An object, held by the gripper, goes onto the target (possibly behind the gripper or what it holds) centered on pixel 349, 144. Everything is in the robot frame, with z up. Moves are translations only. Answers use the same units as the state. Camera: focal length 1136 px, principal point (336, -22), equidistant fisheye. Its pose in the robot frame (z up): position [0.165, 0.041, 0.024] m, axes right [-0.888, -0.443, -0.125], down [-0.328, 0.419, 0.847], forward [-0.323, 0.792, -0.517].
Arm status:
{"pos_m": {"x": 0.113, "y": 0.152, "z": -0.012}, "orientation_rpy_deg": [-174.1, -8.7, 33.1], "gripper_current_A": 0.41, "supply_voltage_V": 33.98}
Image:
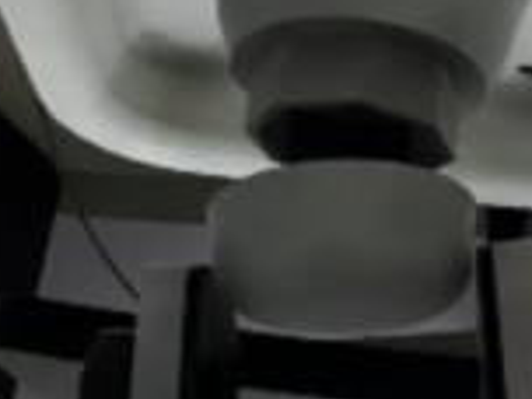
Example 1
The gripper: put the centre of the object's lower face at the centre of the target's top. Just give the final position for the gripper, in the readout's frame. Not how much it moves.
{"x": 0.114, "y": 0.151, "z": -0.020}
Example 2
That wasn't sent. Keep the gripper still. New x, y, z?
{"x": 0.113, "y": 0.152, "z": -0.012}
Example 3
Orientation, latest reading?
[-174.1, -8.7, 33.1]
